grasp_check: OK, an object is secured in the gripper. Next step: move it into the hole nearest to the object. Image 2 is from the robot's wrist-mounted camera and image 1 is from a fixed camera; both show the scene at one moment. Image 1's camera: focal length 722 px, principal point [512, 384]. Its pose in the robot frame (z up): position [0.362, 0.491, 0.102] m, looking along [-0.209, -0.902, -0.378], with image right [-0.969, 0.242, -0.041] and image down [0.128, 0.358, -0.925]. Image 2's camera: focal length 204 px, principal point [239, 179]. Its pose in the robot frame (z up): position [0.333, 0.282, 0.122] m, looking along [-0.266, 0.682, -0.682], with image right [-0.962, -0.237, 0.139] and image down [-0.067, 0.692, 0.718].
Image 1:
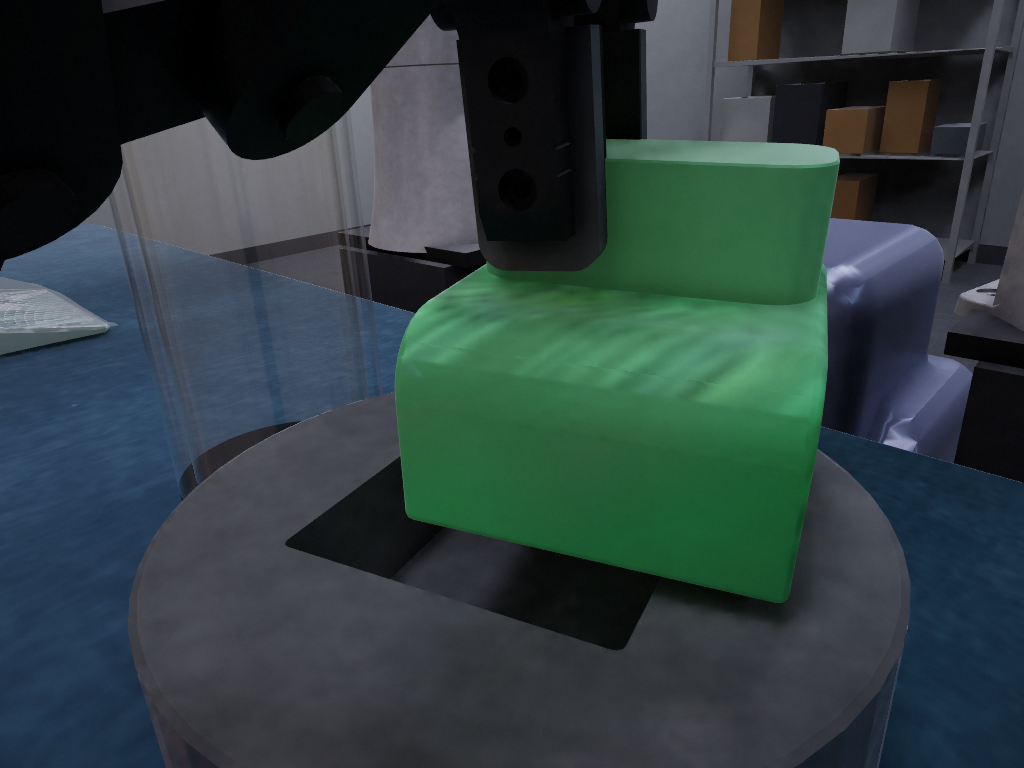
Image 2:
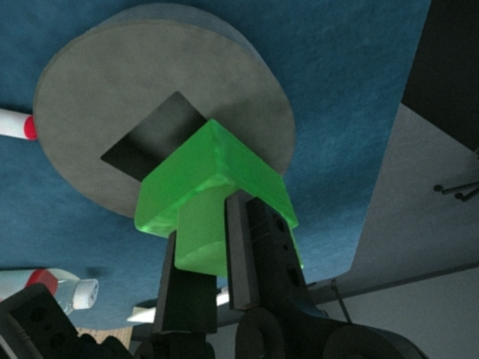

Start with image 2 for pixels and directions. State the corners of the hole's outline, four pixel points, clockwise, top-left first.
[98, 158], [177, 89], [253, 168], [186, 208]
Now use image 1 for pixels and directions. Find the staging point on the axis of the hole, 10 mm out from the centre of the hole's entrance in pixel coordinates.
[513, 457]
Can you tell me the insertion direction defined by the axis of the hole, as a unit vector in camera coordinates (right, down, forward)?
[0.04, 0.93, 0.38]
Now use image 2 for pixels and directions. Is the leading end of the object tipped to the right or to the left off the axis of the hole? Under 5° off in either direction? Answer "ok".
ok
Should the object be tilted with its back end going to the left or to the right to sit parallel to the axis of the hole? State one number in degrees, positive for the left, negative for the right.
0.3
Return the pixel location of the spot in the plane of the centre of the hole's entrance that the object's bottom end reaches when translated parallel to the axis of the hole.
[215, 171]
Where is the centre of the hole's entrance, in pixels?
[182, 163]
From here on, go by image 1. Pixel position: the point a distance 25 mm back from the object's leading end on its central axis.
[627, 353]
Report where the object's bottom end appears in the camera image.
[620, 469]
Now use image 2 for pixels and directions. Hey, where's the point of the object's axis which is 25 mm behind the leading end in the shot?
[219, 211]
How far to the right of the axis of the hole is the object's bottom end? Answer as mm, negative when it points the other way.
20
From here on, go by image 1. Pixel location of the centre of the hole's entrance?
[515, 501]
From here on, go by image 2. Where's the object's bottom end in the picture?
[216, 177]
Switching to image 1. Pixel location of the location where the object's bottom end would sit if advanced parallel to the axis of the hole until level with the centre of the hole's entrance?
[620, 495]
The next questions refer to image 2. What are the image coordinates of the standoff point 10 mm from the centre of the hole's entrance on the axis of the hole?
[182, 175]
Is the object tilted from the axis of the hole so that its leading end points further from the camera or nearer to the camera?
Nearer
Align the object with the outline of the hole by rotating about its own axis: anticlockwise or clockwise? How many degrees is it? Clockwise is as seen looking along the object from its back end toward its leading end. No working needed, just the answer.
5.9° clockwise
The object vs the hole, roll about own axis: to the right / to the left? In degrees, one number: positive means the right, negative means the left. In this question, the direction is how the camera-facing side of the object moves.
-5.9
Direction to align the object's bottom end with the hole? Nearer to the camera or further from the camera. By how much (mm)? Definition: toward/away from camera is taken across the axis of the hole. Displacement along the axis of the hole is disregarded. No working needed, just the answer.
6 mm nearer
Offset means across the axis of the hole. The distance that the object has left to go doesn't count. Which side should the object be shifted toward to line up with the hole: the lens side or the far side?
the lens side
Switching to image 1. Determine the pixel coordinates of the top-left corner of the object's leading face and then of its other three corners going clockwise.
[521, 385], [798, 427], [786, 610], [403, 521]
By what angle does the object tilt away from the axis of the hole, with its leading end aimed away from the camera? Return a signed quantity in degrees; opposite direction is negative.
2.8
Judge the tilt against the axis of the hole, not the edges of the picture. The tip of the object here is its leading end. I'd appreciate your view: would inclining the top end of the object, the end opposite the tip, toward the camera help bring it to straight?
No
